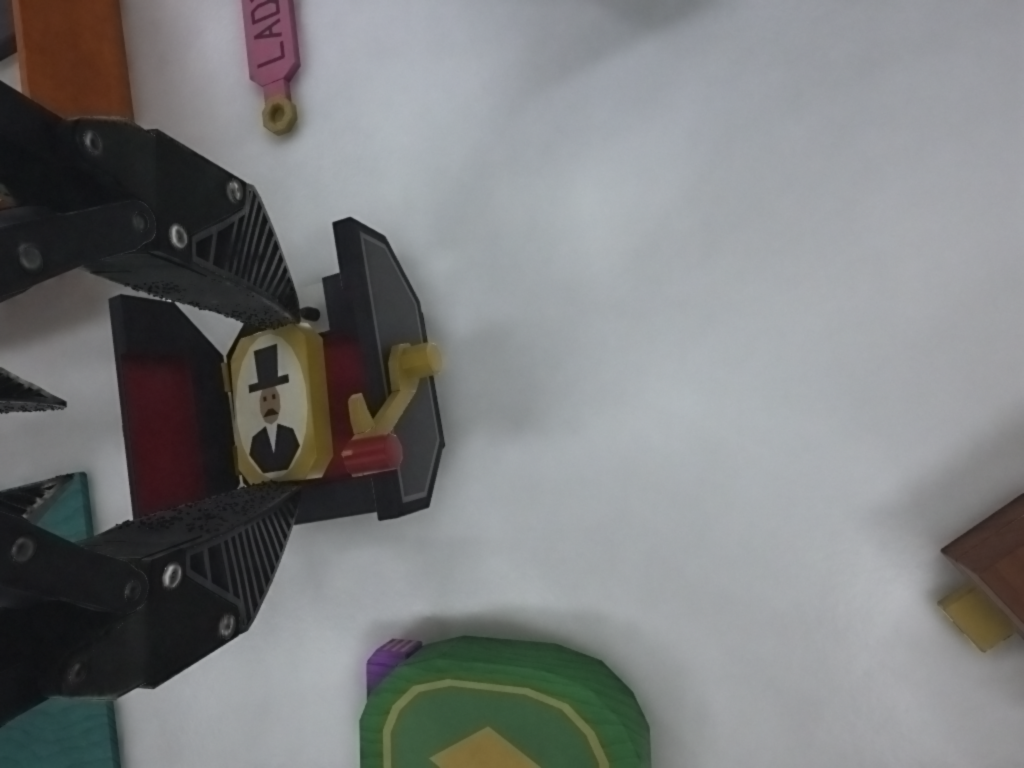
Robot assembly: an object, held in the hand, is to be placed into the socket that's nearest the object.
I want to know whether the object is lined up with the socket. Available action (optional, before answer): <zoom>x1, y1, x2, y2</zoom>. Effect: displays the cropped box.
<zoom>190, 240, 520, 570</zoom>
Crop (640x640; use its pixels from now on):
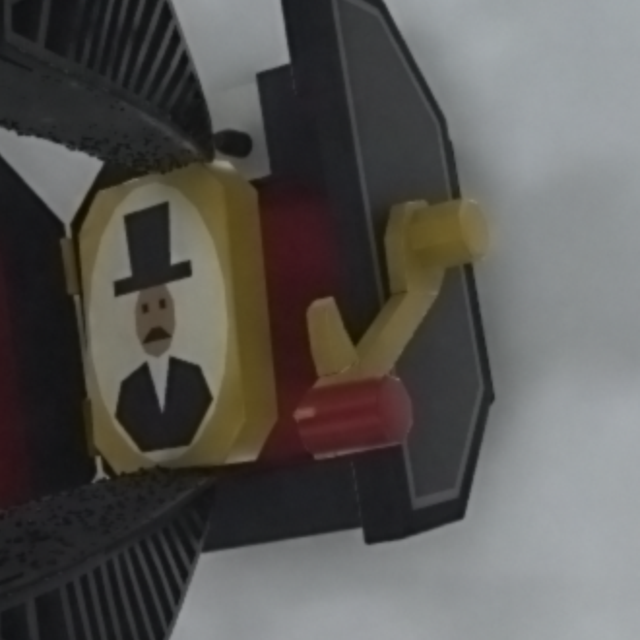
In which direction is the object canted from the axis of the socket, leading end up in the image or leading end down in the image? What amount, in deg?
1 deg up
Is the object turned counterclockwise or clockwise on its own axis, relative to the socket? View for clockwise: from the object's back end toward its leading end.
Clockwise
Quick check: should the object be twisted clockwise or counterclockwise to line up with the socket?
counterclockwise
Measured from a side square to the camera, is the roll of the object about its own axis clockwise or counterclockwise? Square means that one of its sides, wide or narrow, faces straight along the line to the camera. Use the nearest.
Counterclockwise
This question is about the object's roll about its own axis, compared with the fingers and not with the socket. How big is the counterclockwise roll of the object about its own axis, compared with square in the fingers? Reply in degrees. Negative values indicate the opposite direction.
9
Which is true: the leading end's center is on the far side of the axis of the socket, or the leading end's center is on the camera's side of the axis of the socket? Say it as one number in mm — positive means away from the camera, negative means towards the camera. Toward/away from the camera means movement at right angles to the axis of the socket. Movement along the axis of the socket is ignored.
-2
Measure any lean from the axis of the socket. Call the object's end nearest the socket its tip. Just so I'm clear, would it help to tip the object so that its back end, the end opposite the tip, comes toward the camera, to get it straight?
Yes
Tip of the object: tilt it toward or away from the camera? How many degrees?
Away, 14°
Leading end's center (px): (191, 321)
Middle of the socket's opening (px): (253, 329)
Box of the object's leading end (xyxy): [111, 153, 284, 477]
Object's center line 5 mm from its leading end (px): (165, 321)
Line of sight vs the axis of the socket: 36 deg
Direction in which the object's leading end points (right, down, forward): [0.54, 0.03, 0.84]
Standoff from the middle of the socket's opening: 19 mm
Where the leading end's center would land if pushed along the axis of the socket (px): (261, 322)
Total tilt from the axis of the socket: 14 deg
